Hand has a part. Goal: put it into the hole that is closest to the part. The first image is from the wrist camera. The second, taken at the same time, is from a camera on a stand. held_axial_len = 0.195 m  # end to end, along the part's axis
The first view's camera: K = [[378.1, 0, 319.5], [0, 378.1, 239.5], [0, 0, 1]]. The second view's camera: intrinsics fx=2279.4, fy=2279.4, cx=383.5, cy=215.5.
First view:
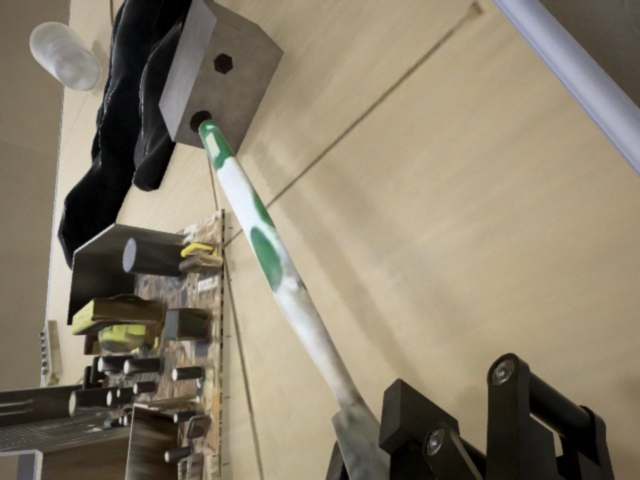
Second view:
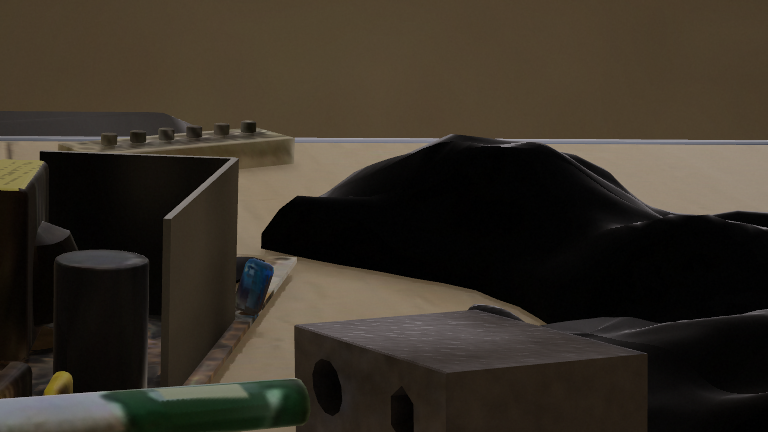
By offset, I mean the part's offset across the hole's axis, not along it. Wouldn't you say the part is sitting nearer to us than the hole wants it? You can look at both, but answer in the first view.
No
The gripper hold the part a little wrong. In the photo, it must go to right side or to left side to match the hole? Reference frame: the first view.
Left side
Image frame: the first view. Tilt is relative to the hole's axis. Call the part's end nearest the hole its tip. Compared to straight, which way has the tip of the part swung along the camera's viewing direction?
Away from the camera
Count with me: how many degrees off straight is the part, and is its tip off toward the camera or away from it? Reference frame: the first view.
2 degrees, away from the camera.
